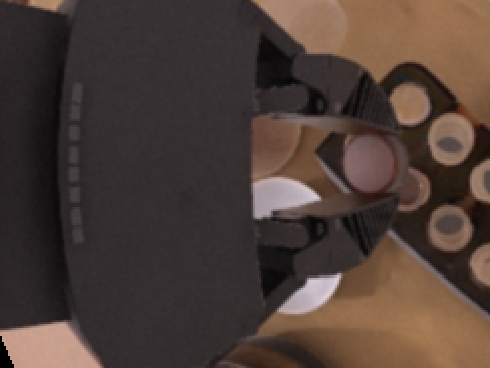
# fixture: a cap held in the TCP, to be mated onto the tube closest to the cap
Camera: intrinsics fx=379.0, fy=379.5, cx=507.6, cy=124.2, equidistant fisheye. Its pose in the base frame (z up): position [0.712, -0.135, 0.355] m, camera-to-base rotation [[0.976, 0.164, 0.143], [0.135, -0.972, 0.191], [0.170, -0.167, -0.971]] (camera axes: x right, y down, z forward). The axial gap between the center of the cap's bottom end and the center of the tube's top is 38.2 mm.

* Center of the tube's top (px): (402, 188)
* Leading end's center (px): (381, 162)
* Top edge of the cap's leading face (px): (381, 132)
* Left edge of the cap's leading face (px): (355, 161)
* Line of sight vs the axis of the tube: 6°
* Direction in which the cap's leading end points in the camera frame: [0.08, 0.06, 0.99]
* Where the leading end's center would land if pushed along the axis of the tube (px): (391, 166)

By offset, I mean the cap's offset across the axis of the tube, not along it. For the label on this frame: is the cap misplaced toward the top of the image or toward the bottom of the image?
Top

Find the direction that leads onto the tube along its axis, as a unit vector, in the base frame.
[0.00, 0.00, -1.00]

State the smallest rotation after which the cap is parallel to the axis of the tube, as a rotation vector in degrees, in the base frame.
[-8, 14, 0]

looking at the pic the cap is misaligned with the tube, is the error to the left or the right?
to the left

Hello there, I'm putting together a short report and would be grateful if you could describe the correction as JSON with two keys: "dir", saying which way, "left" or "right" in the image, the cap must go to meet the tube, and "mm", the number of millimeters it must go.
{"dir": "right", "mm": 7.4}

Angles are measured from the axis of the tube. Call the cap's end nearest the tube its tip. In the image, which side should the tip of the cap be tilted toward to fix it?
Left

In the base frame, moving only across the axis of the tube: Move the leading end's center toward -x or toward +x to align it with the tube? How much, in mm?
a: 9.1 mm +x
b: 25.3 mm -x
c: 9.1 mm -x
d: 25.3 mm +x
a
